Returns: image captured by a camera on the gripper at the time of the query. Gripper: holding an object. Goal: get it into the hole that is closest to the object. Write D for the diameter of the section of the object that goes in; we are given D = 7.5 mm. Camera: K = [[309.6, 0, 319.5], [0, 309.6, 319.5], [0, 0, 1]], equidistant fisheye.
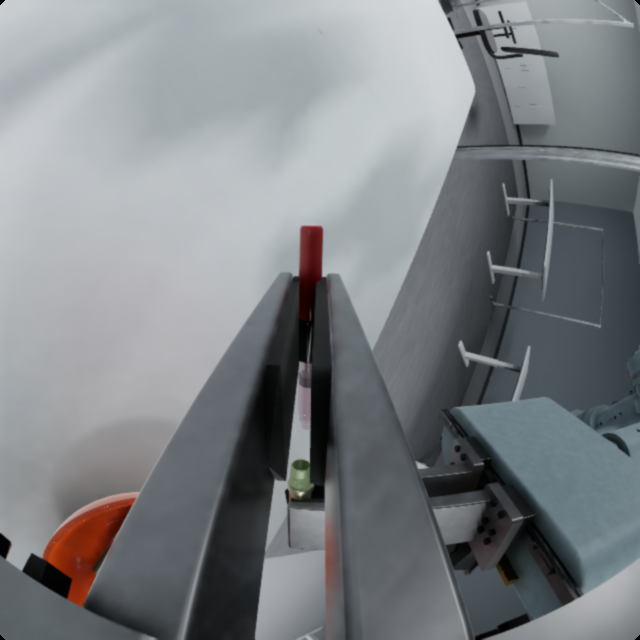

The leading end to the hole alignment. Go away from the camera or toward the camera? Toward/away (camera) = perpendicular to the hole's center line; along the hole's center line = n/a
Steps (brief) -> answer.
Leading end at (308, 424), hole at (301, 465)
Gap along the axis ≈ 20.7 mm
Pushed straight in, it lands at (306, 467)
Its miss has a component of 1.9 px toward the camera
Scale that way ≈ 1.5 px/mm
Offset = 1.9 / 1.5 = 1.3 mm
Answer: Away

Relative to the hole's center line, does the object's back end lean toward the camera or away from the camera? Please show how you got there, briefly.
If it were straight, the object would be seen about 59° from end-on
It's seen about 47° from end-on
Its back end leans 59 - 47 = 12° toward the camera, so its leading end points away from the camera
Answer: Toward

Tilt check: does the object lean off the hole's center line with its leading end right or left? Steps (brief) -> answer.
Leading end at (308, 424)
50 mm back along its center line: (309, 297)
If it were straight, that would be at (314, 290)
The difference has a component of 4.3 px left
At about 3.23 px/mm, that's 4.3 / 3.23 = 1.3 mm
Its back end leans asin(1.3 / 50) = 1° that way, so its leading end points right
Answer: Right

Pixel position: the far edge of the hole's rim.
(301, 459)
